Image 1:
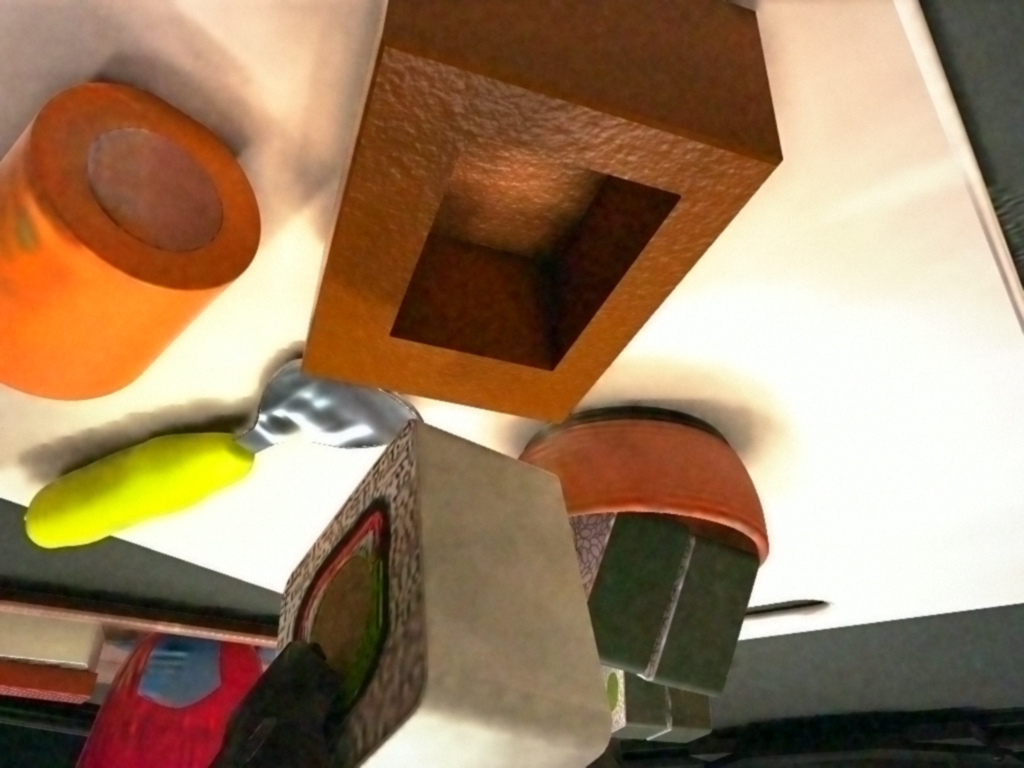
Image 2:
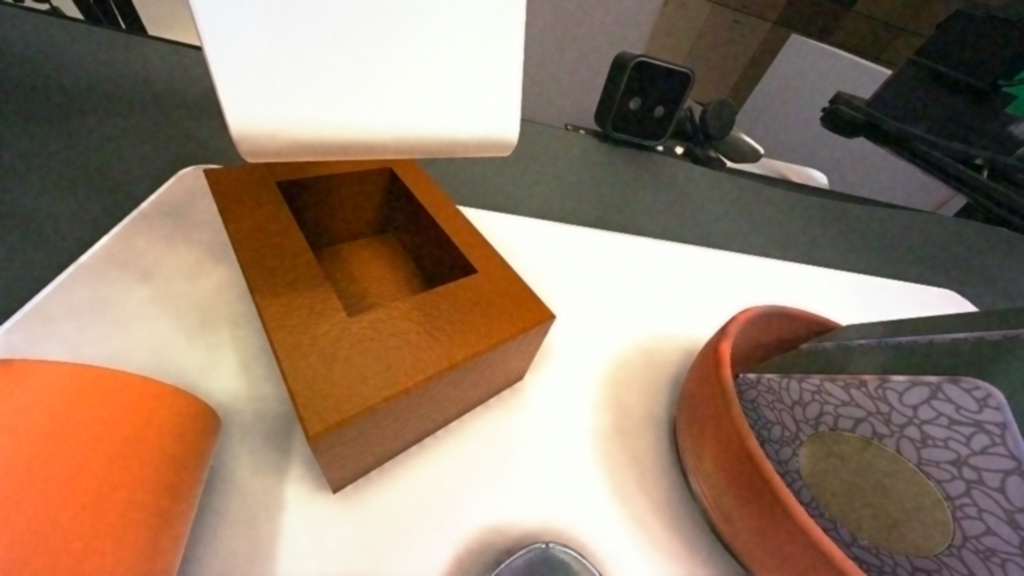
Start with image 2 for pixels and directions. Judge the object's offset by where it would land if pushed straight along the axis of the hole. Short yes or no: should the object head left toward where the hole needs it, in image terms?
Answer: Yes

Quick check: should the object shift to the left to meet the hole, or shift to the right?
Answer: It should shift to the left.

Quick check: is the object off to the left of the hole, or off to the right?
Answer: It's off to the right.

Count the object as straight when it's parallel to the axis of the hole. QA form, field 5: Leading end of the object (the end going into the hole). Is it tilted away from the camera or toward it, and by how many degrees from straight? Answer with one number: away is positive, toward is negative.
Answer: -19.9°

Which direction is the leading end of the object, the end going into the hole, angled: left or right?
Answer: right

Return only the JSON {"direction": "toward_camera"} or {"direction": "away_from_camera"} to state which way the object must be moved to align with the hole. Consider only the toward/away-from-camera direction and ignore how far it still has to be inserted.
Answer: {"direction": "away_from_camera"}
